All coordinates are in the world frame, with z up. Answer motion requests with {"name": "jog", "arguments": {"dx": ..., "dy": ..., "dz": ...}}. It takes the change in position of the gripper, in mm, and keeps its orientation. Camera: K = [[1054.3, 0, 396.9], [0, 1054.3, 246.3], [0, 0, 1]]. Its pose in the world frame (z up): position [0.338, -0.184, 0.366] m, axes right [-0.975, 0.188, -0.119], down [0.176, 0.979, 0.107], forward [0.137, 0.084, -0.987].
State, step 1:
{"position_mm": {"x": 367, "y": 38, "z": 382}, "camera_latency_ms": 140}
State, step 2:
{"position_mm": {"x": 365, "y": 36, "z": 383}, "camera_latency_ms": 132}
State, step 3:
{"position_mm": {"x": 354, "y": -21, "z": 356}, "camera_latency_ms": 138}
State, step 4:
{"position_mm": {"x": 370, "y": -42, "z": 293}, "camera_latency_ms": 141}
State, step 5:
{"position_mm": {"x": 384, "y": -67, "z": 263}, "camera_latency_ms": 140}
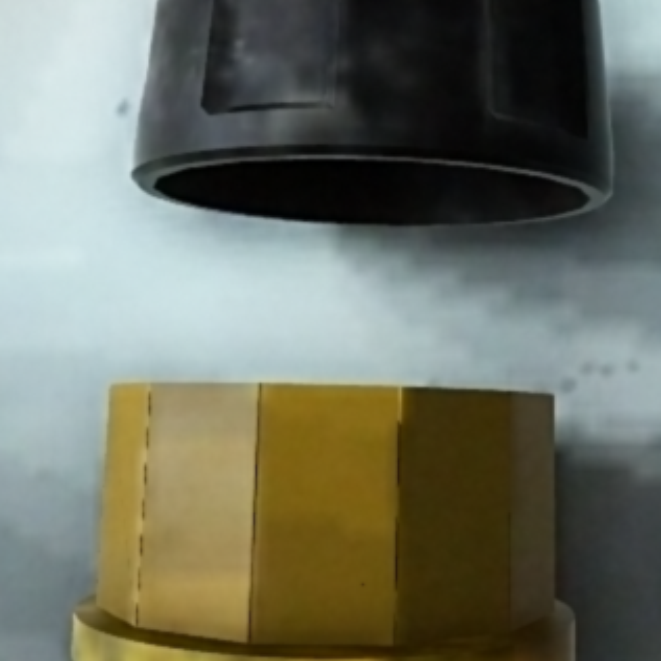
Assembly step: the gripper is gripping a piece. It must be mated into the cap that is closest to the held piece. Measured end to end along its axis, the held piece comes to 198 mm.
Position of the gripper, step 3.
{"x": 354, "y": -21, "z": 356}
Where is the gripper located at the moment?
{"x": 384, "y": -67, "z": 263}
